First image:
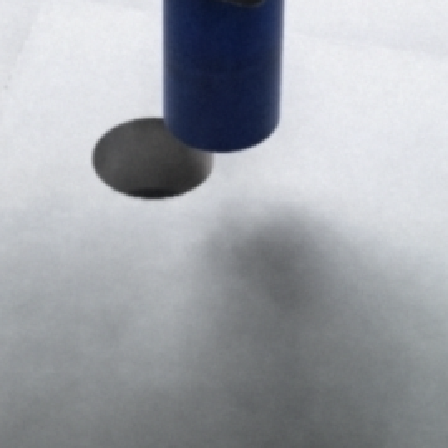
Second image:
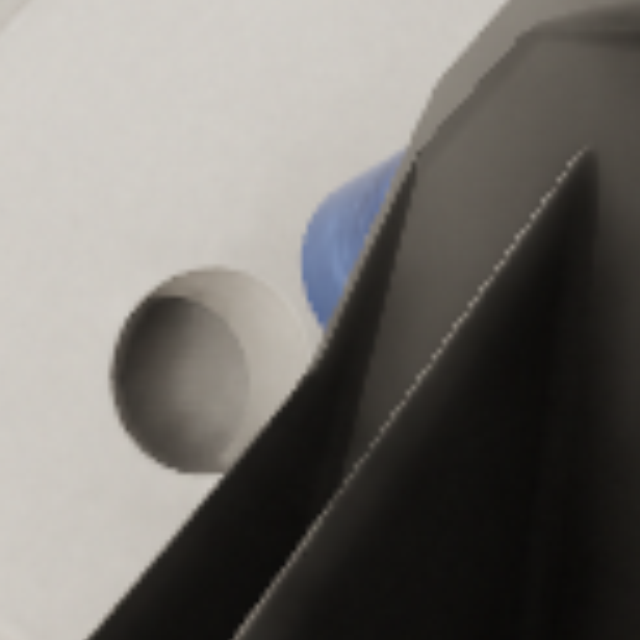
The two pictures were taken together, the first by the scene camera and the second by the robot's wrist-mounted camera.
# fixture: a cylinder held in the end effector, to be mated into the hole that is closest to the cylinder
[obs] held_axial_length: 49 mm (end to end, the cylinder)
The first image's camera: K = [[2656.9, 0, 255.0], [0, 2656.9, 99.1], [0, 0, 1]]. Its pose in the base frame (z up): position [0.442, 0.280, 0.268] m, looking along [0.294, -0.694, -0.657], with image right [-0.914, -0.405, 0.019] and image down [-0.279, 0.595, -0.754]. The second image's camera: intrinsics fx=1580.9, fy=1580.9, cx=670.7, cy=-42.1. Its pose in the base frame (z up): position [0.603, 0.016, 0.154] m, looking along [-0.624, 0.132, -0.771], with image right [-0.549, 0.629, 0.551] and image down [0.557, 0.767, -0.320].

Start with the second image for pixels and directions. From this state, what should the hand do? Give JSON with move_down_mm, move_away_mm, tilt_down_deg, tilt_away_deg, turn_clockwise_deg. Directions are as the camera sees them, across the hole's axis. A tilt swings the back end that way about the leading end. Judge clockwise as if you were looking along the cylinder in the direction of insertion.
{"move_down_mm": 2.3, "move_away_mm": -11.3, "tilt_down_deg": 1, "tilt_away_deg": 1, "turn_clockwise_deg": 0}
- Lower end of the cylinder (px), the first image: (221, 116)
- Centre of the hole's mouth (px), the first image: (153, 157)
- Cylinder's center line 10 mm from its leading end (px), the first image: (222, 58)
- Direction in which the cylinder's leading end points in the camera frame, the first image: [-0.02, 0.77, 0.64]
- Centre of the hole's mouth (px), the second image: (213, 368)
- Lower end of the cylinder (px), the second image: (388, 271)
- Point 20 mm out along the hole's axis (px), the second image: (302, 336)
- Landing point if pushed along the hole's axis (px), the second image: (324, 296)
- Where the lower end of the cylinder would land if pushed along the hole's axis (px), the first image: (220, 191)
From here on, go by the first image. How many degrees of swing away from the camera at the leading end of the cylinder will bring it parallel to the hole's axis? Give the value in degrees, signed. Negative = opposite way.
+1
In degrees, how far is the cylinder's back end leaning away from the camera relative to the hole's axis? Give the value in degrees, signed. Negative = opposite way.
+1
